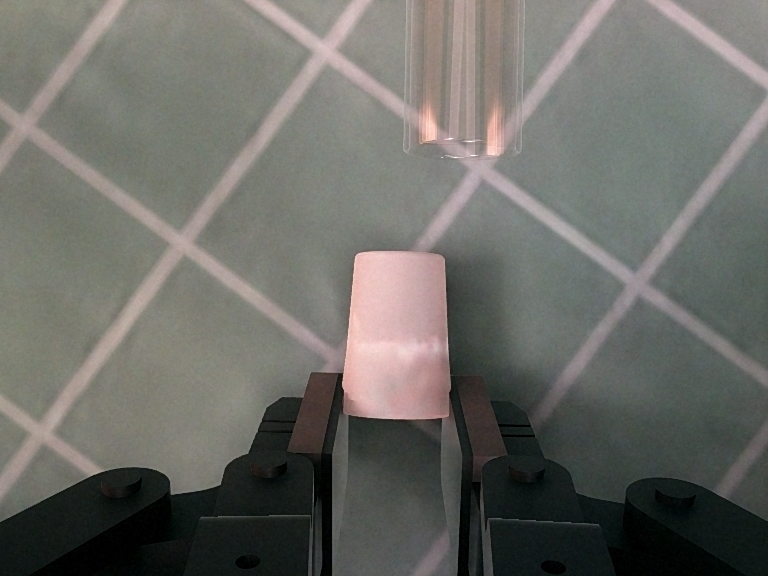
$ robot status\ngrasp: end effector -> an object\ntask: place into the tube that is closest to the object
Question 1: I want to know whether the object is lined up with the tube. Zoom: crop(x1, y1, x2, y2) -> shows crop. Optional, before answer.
crop(230, 80, 590, 440)
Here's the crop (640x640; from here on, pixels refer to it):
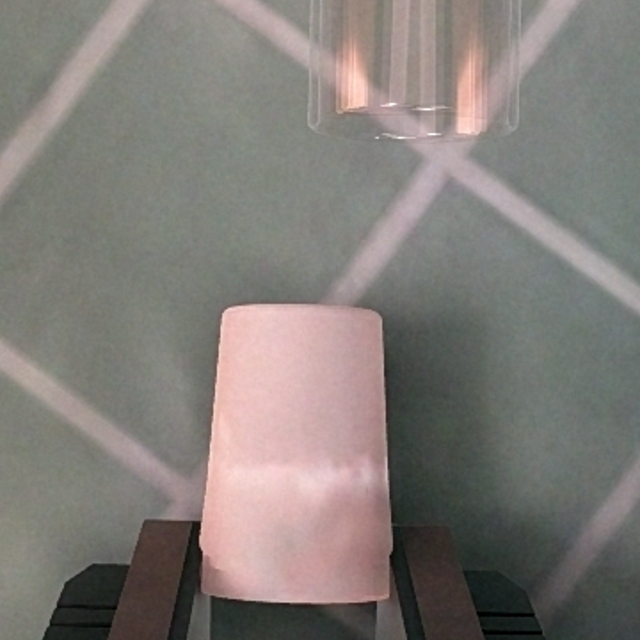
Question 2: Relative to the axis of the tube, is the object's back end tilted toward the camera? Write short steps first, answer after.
Leading end at [302, 310]
20 mm back along its center line: [297, 511]
If it were straight, that would be at [298, 510]
The difference has a component of 1.6 px toward the camera
At about 1.18 px/mm, that's 1.6 / 1.18 = 1.4 mm
Its back end leans asin(1.4 / 20) = 4° that way, so its leading end points away from the camera
=> Yes
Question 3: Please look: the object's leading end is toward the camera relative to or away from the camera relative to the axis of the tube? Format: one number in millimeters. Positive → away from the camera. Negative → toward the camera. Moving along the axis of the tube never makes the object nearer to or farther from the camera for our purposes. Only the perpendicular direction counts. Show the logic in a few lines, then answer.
Leading end at [302, 310], tube at [412, 128]
Gap along the axis ≈ 17.3 mm
Pushed straight in, it lands at [305, 136]
Its miss has a component of 9.5 px away from the camera
Scale that way ≈ 1.44 px/mm
Offset = 9.5 / 1.44 = 6.6 mm
=> 6.6
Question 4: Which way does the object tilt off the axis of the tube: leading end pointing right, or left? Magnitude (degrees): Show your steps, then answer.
Leading end at [302, 310]
20 mm back along its center line: [297, 511]
If it were straight, that would be at [298, 510]
The difference has a component of 0.7 px left
At about 10.05 px/mm, that's 0.7 / 10.05 = 0.1 mm
Its back end leans asin(0.1 / 20) = 0° that way
=> 0°
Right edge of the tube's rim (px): [508, 129]
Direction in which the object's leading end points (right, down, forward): [0.03, -1.00, 0.05]
